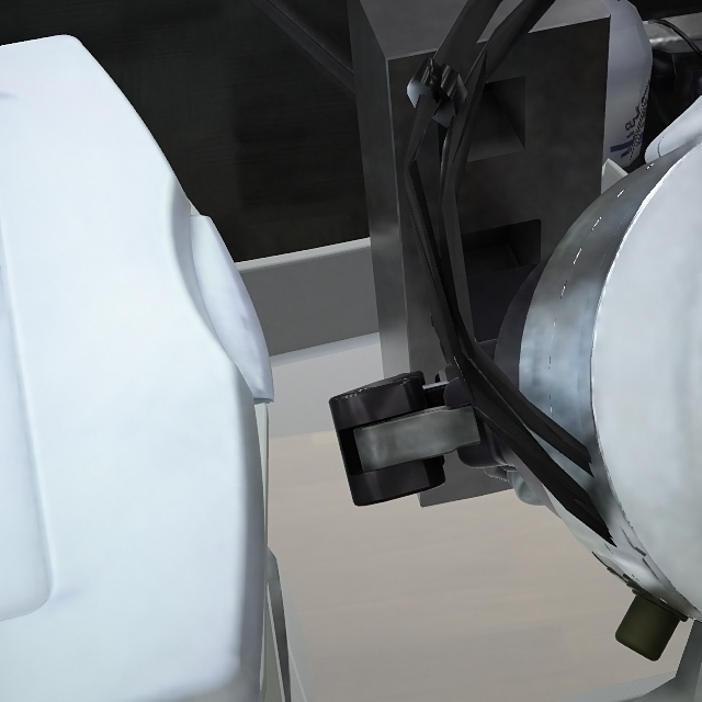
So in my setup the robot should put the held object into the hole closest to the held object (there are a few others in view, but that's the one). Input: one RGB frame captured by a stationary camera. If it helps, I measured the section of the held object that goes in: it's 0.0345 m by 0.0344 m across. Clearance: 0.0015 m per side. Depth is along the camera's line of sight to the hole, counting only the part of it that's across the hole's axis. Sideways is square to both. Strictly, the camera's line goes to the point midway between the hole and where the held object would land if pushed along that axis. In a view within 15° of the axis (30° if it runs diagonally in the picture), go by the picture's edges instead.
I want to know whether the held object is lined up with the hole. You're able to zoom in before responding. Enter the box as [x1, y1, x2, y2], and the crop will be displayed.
[360, 150, 610, 400]
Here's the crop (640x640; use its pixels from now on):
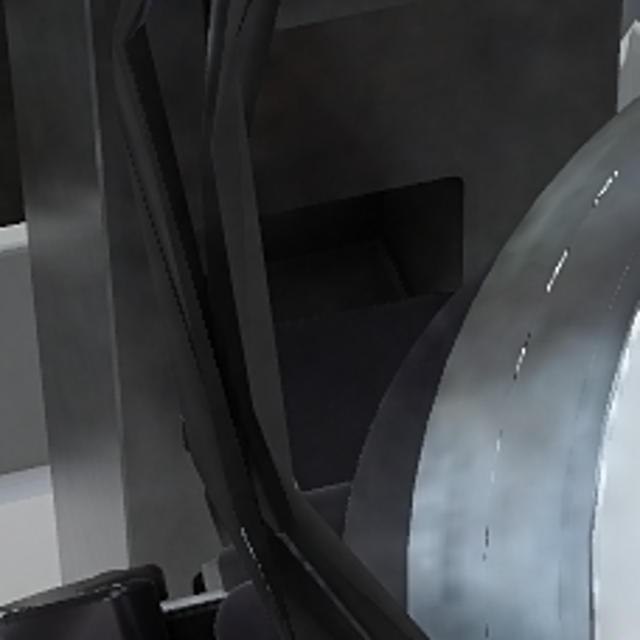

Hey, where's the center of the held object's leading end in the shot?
[337, 391]

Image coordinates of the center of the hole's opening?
[320, 318]

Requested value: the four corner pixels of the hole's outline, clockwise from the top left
[170, 234], [464, 173], [460, 395], [184, 455]

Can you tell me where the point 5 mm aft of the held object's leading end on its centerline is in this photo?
[350, 421]

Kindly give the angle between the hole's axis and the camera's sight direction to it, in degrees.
44°

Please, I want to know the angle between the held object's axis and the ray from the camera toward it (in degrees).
55°

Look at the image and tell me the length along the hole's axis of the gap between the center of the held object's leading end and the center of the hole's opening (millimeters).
6.1 mm

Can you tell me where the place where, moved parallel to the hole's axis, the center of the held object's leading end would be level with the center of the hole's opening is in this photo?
[324, 360]

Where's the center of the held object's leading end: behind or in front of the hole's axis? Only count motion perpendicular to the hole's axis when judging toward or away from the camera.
behind

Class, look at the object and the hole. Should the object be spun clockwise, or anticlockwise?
anticlockwise

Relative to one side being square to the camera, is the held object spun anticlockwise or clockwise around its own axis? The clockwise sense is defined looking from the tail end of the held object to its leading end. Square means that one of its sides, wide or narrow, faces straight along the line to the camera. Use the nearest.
clockwise

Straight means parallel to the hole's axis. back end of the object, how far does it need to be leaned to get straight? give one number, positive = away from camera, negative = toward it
-10°

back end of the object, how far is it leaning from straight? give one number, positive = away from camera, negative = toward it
+10°
